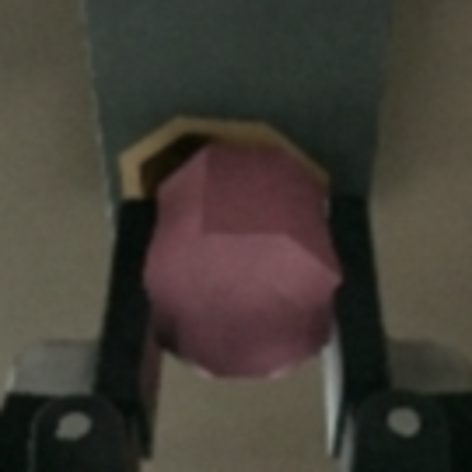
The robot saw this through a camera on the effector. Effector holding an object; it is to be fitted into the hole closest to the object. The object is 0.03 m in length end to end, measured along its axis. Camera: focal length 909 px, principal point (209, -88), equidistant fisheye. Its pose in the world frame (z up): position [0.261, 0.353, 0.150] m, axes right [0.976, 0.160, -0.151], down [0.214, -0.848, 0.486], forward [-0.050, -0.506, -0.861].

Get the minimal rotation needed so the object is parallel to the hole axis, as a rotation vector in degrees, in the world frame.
[15, -4, 0]
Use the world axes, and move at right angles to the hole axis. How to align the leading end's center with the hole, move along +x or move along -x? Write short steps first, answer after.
Move right ≈ -3.9 mm, along [1.00, 0.06, 0.00]
Move to the far side ≈ 2.5 mm, along [0.06, -1.00, 0.00]
x: -3.9 × 1.0 + 2.5 × 0.06 = -3.8 mm
Answer: -x
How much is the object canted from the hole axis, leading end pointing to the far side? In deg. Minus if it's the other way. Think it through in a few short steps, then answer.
Leading end at (243, 215)
30 mm back along its center line: (242, 333)
If it were straight, that would be at (217, 363)
The difference has a component of 28.0 px to the near side
At about 3.7 px/mm, that's 28.0 / 3.7 = 7.6 mm
Its back end leans asin(7.6 / 30) = 15° that way, so its leading end points to the far side
Answer: 15
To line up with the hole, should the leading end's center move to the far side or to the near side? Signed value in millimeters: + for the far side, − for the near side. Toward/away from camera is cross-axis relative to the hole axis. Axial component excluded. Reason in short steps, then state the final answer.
Leading end at (243, 215), hole at (223, 196)
Gap along the axis ≈ 5.9 mm
Pushed straight in, it lands at (247, 190)
Its miss has a component of 9.7 px to the near side
Scale that way ≈ 3.86 px/mm
Offset = 9.7 / 3.86 = 2.5 mm
Answer: 2.5
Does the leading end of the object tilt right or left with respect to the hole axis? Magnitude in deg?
5° left
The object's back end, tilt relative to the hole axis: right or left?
Right
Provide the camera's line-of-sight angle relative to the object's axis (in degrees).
34
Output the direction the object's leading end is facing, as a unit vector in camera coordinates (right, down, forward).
[0.04, -0.26, 0.96]
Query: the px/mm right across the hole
5.8
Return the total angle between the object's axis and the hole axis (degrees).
15
